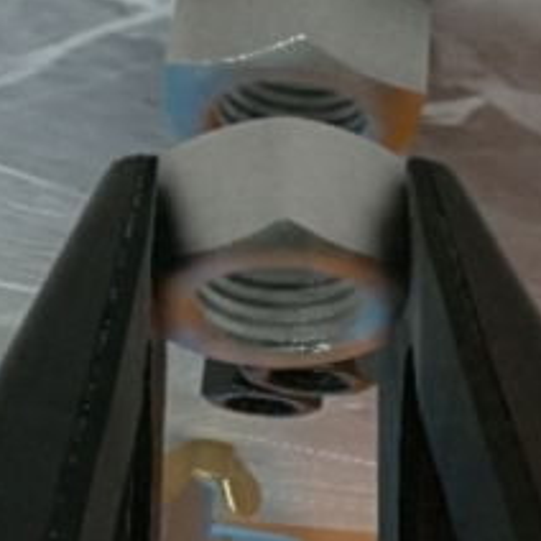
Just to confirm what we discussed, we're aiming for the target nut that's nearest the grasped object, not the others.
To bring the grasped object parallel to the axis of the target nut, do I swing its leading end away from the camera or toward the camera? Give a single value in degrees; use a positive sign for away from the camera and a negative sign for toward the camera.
-9
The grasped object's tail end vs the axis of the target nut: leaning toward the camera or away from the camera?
toward
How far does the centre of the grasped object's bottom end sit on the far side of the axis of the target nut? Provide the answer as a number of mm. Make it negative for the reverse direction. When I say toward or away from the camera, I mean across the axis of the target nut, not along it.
0
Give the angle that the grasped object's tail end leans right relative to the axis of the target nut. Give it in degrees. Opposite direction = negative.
5
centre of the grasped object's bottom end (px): (280, 195)
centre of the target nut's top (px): (288, 129)
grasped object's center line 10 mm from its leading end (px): (279, 292)
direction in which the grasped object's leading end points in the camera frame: [0.01, -0.84, 0.54]
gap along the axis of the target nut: 7 mm
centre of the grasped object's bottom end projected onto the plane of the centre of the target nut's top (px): (287, 129)
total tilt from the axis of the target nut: 10 deg
